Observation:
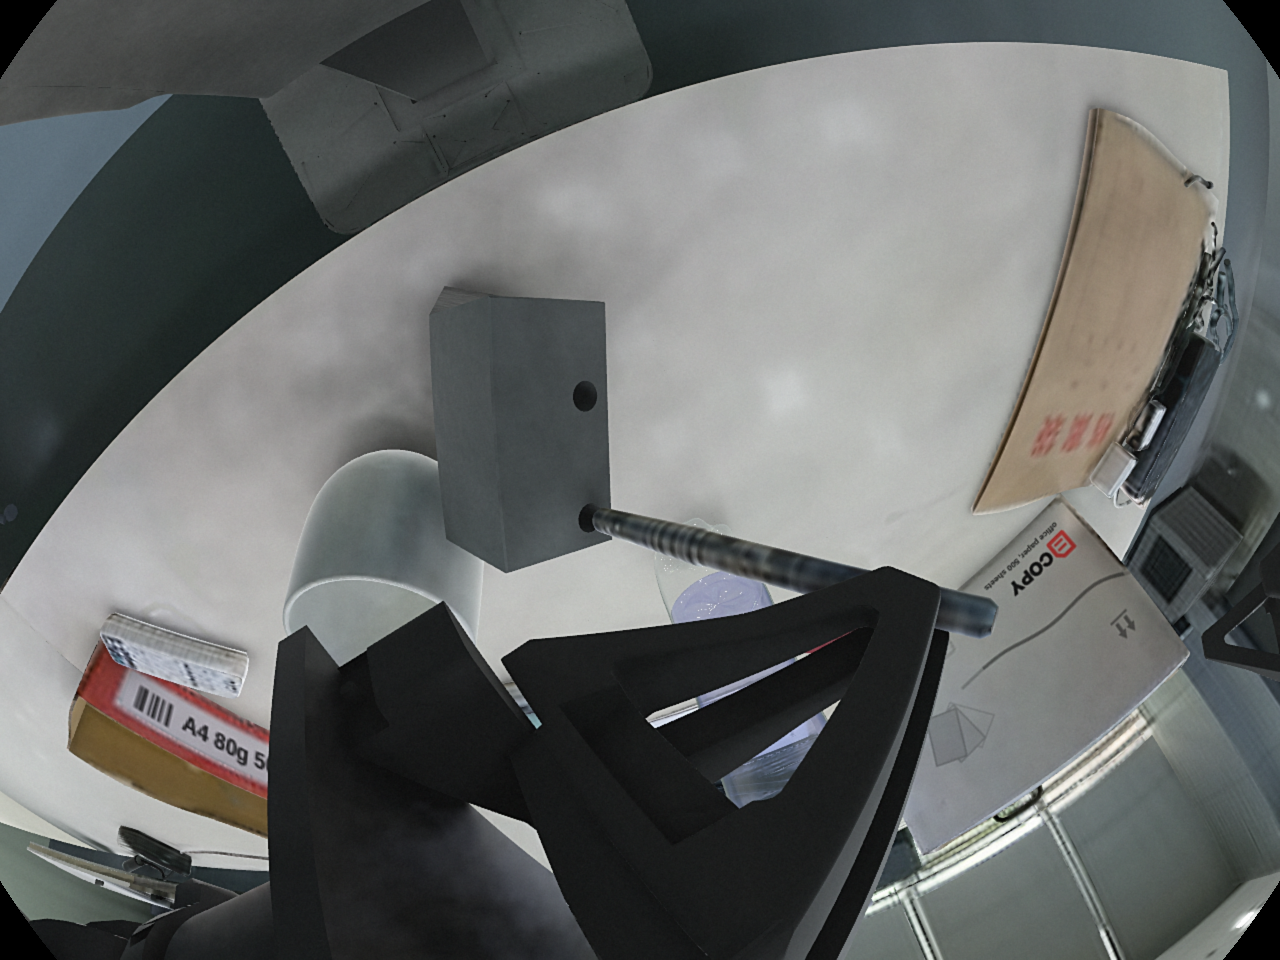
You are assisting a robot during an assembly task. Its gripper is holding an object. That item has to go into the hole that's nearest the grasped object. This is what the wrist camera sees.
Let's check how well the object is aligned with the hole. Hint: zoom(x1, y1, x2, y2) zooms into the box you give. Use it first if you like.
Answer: zoom(540, 440, 680, 580)
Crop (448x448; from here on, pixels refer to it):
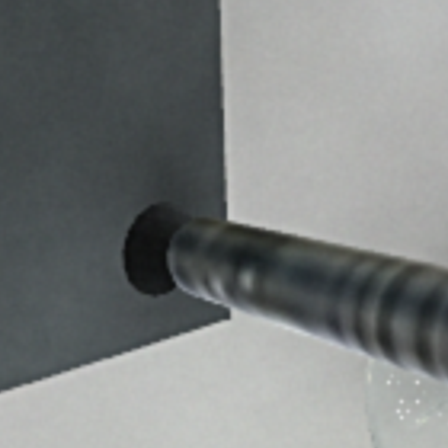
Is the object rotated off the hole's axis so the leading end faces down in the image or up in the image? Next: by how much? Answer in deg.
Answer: down, 1 degree
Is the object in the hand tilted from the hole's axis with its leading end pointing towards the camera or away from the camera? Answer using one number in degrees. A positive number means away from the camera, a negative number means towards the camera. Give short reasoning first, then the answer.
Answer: Leading end at (193, 253)
30 mm back along its center line: (381, 305)
If it were straight, that would be at (397, 314)
The difference has a component of 17.1 px towards the camera
At about 6.8 px/mm, that's 17.1 / 6.8 = 2.5 mm
Its back end leans asin(2.5 / 30) = 5° that way, so its leading end points away from the camera
So: +5
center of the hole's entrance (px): (160, 249)
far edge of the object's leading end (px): (222, 262)
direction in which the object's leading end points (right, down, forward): [-0.65, -0.11, 0.75]
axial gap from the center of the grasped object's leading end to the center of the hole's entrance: 5.2 mm
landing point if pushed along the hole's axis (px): (162, 243)
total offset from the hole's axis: 0.6 mm
